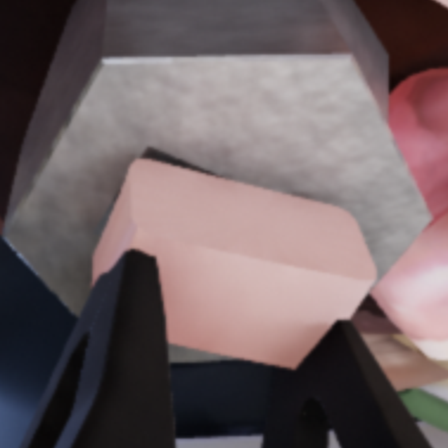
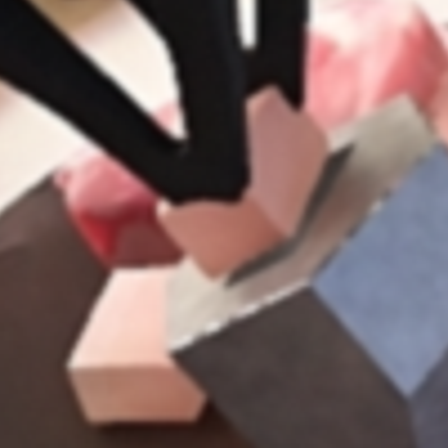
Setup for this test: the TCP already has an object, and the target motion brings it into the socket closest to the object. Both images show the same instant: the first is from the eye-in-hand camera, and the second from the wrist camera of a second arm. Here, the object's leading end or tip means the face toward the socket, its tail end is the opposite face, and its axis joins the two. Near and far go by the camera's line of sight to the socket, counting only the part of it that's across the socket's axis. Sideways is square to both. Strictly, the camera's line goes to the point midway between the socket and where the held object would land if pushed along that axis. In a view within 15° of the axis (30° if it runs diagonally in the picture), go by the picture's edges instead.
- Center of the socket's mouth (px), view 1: (223, 233)
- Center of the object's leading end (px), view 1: (223, 229)
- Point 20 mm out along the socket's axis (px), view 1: (237, 314)
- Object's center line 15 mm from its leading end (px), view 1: (234, 290)
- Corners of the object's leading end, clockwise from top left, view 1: (137, 148), (349, 209), (296, 295), (96, 246)
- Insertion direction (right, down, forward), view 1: [-0.10, -0.45, 0.89]
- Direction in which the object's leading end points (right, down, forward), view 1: [-0.11, -0.46, 0.88]
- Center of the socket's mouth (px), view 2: (289, 212)
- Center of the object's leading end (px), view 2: (273, 213)
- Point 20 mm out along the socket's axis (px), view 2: (228, 139)
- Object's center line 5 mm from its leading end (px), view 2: (258, 195)
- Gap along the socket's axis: 0.0021 m
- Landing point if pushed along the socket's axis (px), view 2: (279, 221)
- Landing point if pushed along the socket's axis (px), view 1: (222, 221)
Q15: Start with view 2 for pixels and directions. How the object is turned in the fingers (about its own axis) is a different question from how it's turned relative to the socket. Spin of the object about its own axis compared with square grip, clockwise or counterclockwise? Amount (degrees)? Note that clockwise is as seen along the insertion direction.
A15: Counterclockwise, 7°
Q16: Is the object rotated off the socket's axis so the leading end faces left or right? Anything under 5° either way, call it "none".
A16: none
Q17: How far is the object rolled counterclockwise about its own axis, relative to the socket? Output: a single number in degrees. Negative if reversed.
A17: 9
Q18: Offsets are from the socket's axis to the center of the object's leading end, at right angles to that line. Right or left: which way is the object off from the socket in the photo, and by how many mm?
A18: Left, 2.5 mm
